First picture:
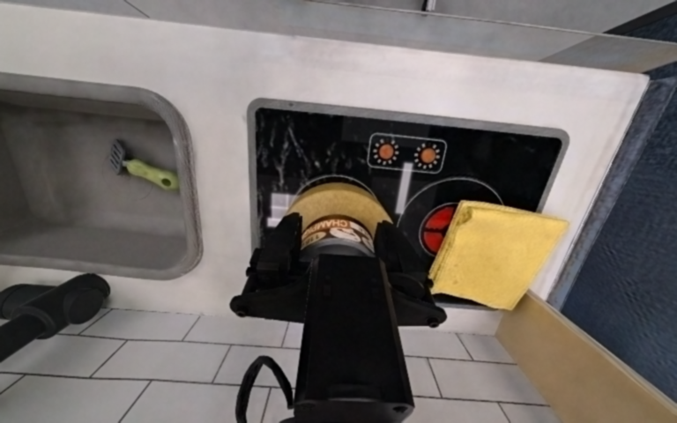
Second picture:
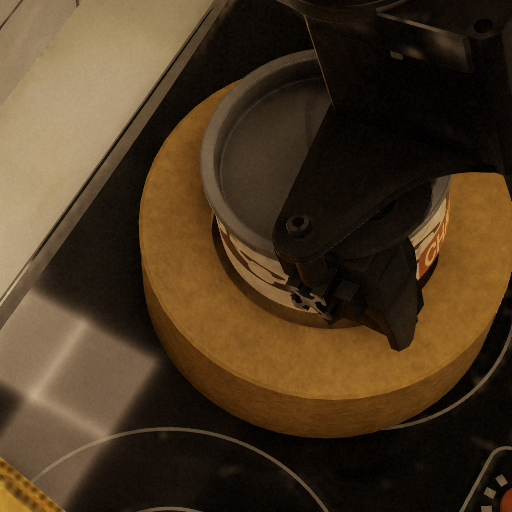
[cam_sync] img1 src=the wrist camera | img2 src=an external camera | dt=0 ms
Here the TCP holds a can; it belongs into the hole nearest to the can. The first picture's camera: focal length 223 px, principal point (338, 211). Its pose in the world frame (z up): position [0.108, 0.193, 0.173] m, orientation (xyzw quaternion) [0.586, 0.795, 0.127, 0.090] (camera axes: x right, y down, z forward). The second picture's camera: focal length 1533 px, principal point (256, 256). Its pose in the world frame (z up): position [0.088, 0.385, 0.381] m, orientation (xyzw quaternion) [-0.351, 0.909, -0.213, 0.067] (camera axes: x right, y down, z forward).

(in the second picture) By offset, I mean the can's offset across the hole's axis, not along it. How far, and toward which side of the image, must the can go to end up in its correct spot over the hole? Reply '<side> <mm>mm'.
left 1.0mm
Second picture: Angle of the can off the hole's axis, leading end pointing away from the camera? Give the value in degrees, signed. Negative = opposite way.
-1
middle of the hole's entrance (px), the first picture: (336, 250)
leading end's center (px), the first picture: (335, 252)
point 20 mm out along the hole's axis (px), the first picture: (336, 262)
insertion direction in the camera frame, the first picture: [0.00, -0.31, 0.95]
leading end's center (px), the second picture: (333, 211)
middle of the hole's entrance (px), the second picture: (327, 221)
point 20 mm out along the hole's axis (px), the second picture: (333, 187)
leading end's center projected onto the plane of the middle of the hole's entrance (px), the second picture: (331, 220)
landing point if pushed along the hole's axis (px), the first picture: (335, 249)
